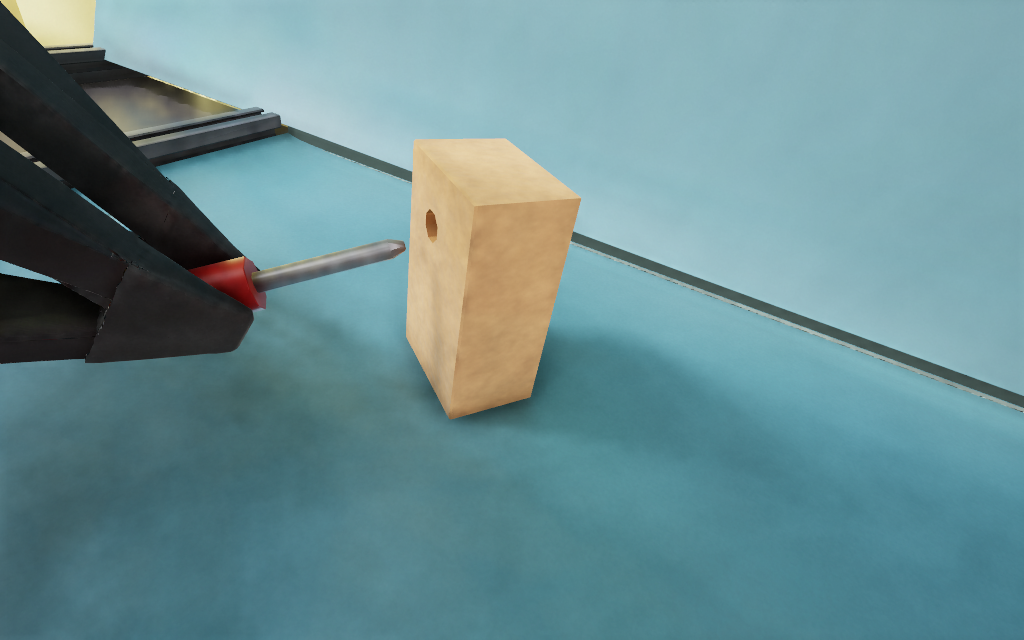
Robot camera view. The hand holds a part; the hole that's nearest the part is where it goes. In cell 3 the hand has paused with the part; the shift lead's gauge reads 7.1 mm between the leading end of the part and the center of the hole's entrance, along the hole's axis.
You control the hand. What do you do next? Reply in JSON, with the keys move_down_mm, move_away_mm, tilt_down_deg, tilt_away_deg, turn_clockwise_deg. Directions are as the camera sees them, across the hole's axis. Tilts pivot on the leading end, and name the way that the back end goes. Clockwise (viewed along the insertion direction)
{"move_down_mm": -4.3, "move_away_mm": -2.3, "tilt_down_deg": -8, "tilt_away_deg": -15, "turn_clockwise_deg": 0}
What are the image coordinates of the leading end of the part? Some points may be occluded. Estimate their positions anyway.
(405, 245)
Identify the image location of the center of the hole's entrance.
(431, 226)
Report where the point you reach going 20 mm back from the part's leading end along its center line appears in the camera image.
(328, 264)
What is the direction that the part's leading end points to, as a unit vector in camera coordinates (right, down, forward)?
[0.94, -0.28, 0.18]
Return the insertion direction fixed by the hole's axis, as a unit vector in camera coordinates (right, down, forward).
[0.87, -0.17, 0.46]
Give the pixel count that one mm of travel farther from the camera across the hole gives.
1.3
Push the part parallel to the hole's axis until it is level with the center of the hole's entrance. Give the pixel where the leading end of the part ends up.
(430, 242)
